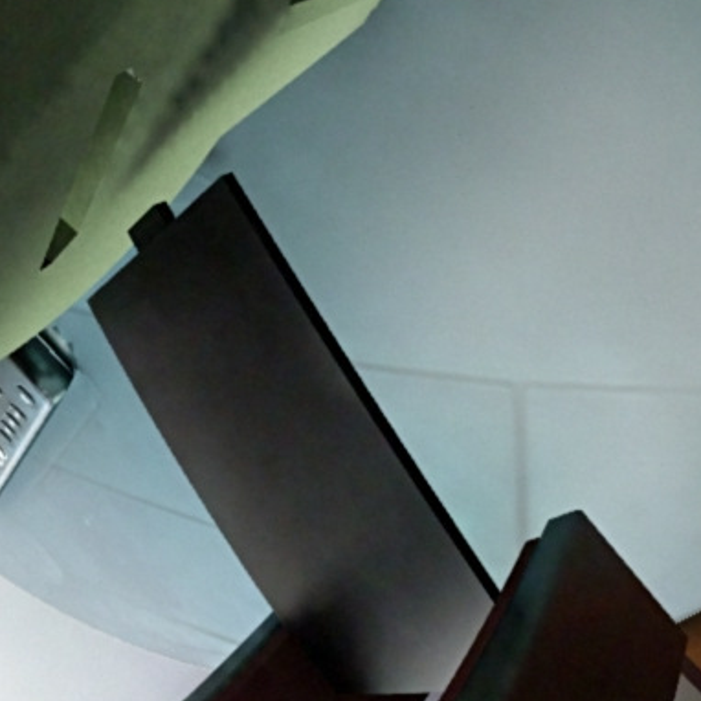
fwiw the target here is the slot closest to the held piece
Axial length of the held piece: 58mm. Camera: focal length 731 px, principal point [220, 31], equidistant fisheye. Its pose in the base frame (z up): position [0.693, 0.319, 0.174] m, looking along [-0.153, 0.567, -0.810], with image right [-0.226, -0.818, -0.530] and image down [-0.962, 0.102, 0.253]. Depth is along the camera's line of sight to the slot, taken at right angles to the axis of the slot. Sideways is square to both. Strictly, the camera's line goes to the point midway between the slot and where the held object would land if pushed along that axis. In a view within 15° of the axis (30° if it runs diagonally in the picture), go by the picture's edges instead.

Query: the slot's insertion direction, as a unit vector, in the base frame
[0.67, 0.74, 0.00]

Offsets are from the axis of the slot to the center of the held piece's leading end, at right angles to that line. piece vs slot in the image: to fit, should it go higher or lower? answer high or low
low

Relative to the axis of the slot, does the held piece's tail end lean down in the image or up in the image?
down

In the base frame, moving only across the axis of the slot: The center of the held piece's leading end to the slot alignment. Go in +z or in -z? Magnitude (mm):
+z, 0.5 mm

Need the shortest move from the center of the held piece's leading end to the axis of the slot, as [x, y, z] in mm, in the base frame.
[-0.4, 0.4, 0.5]

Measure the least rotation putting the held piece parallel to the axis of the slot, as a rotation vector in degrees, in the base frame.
[11, -10, 13]

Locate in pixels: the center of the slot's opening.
[89, 176]

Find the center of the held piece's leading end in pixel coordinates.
[146, 216]

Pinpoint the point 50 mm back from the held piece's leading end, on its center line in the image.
[403, 628]

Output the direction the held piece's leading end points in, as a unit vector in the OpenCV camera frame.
[-0.50, -0.77, 0.39]

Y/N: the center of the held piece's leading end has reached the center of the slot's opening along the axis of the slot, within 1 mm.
no

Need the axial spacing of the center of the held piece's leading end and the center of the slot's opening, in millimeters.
7.4 mm

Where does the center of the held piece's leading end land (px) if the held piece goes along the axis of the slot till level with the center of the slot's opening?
[94, 170]

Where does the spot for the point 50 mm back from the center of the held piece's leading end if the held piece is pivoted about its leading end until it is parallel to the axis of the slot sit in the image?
[532, 514]
